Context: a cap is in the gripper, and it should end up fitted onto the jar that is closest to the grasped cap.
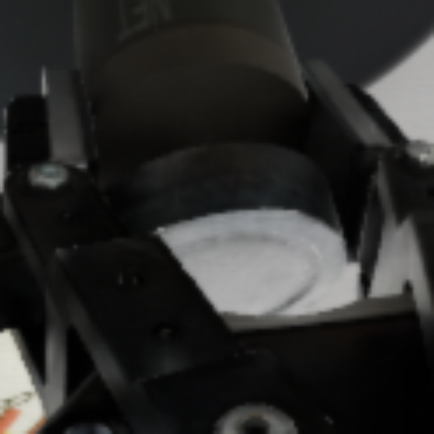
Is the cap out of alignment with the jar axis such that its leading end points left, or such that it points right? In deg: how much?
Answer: Left, 1 deg
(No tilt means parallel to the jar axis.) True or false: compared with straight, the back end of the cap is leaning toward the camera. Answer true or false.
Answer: false
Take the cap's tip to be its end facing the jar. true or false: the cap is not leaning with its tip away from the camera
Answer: true
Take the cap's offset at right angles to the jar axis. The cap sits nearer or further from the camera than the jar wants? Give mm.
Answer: Further, 3.4 mm.
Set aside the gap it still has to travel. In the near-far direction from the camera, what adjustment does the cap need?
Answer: Move it nearer the camera.
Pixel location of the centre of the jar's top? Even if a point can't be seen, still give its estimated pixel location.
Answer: (200, 153)
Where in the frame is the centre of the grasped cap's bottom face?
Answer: (207, 219)
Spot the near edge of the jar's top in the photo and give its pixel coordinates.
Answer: (183, 65)
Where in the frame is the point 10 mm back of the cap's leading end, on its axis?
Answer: (217, 272)
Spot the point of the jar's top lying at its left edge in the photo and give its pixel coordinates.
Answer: (82, 175)
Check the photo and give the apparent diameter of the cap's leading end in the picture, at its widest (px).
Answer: 249 px
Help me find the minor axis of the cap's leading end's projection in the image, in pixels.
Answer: 131 px
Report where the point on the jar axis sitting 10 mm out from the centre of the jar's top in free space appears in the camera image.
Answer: (208, 198)
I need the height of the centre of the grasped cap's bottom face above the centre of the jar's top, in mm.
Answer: 11.6 mm
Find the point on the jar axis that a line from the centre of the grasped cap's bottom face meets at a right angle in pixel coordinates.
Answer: (209, 205)
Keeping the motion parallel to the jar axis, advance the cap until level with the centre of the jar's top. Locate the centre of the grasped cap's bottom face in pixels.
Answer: (198, 167)
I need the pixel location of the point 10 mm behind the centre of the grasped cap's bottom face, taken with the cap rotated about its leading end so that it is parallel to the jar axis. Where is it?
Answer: (215, 268)
